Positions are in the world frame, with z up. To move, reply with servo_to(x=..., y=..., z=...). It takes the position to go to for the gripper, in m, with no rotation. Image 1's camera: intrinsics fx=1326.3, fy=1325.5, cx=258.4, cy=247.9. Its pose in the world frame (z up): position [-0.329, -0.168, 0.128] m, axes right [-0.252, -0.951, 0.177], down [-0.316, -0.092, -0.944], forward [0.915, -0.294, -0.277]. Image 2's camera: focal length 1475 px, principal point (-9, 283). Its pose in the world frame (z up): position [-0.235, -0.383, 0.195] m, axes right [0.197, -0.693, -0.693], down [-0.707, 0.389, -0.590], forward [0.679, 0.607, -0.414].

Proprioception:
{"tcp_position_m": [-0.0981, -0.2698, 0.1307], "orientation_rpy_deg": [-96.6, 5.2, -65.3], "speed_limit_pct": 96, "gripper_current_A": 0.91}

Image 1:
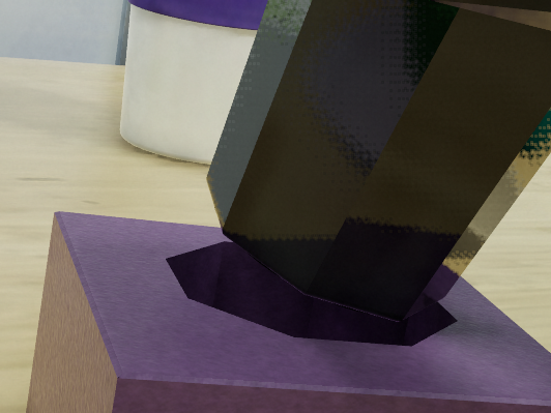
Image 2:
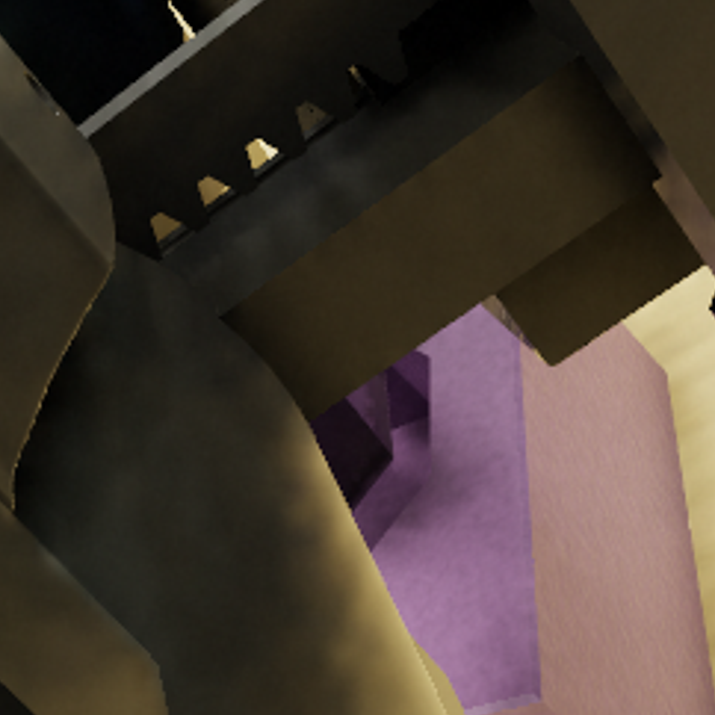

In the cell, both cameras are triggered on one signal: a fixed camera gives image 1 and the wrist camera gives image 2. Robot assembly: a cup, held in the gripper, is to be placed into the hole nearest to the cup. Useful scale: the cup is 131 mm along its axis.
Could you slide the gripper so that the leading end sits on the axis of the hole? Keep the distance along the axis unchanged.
servo_to(x=-0.0980, y=-0.2692, z=0.1307)
